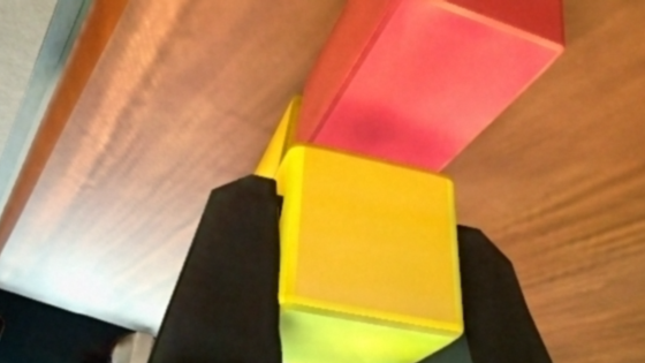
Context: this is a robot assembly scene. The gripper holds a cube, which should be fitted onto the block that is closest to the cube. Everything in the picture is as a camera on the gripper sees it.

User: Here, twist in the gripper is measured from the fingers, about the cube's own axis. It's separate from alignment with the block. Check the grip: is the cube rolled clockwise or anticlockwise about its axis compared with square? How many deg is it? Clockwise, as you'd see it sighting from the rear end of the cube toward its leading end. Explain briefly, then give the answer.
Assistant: Across its leading end, its midline runs from (269, 179) to (418, 211)
Square in the fingers, that would run from (269, 178) to (418, 212)
So it's rolled about 1° anticlockwise
Final answer: Anticlockwise, 1°
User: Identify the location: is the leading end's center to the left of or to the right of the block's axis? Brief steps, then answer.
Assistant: Leading end at (346, 195), block at (399, 126)
Gap along the axis ≈ 15.6 mm
Pushed straight on, it lands at (355, 129)
Its miss has a component of 43.4 px to the left
Scale that way ≈ 5.13 px/mm
Offset = 43.4 / 5.13 = 8.5 mm
Final answer: Left
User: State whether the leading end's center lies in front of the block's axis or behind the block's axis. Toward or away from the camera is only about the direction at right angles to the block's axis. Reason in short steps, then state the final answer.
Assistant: Leading end at (346, 195), block at (399, 126)
Gap along the axis ≈ 15.6 mm
Pushed straight on, it lands at (355, 129)
Its miss has a component of 6.9 px away from the viewer
Scale that way ≈ 3.11 px/mm
Offset = 6.9 / 3.11 = 2.2 mm
Final answer: Behind
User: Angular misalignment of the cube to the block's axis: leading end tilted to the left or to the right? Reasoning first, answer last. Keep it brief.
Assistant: Leading end at (346, 195)
20 mm back along its center line: (343, 295)
If it were straight, that would be at (331, 294)
The difference has a component of 12.0 px to the right
At about 5.86 px/mm, that's 12.0 / 5.86 = 2.0 mm
Its rear end leans asin(2.0 / 20) = 6° that way, so its leading end points to the left
Final answer: Left
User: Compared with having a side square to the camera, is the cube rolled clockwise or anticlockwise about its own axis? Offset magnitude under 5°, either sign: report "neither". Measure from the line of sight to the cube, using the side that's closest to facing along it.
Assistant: Clockwise
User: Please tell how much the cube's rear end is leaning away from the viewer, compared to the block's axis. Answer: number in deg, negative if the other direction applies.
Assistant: 0
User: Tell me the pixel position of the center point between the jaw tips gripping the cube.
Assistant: (338, 239)
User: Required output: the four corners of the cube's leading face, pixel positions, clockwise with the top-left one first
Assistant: (292, 134), (457, 172), (387, 243), (250, 216)
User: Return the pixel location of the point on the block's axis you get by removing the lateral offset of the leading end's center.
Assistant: (392, 195)
